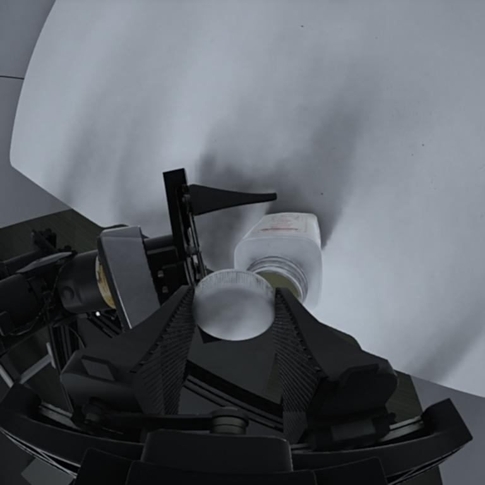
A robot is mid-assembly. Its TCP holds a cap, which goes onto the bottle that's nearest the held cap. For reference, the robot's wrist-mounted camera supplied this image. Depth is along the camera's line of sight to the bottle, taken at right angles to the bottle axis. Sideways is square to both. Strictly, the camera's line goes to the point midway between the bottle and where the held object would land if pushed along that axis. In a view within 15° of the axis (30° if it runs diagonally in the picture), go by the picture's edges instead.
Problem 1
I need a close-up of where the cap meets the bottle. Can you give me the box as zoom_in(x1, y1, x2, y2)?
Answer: zoom_in(160, 220, 330, 390)
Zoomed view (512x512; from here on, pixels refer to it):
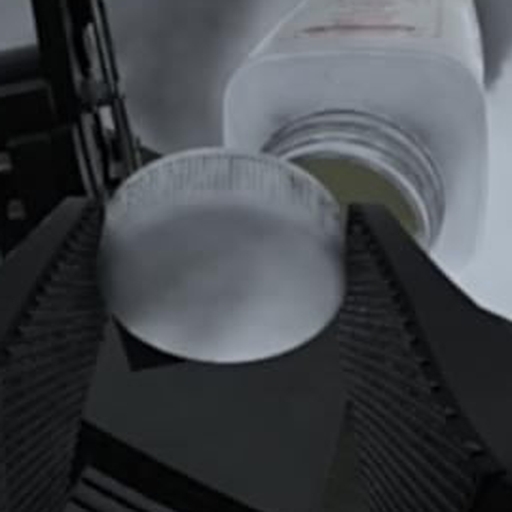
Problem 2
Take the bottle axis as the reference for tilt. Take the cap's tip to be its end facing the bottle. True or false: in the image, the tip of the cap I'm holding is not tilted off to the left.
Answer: False
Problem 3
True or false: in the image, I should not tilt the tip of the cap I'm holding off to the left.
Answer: True
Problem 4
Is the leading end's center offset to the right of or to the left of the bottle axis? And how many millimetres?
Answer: 16.9 mm left
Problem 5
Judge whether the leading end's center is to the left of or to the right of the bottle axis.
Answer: left
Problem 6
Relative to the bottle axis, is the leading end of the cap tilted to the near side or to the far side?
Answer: near side
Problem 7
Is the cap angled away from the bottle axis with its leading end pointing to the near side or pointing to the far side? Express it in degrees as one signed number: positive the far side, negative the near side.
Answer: -9
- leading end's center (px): [223, 241]
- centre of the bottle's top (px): [332, 239]
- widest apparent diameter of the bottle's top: 191 px
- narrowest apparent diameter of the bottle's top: 164 px
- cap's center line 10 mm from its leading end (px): [222, 286]
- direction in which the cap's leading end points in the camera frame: [0.00, -0.52, 0.85]
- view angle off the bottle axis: 31°
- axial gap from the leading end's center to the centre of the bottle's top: 16.3 mm
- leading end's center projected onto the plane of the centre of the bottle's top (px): [250, 198]
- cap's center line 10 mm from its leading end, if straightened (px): [204, 272]
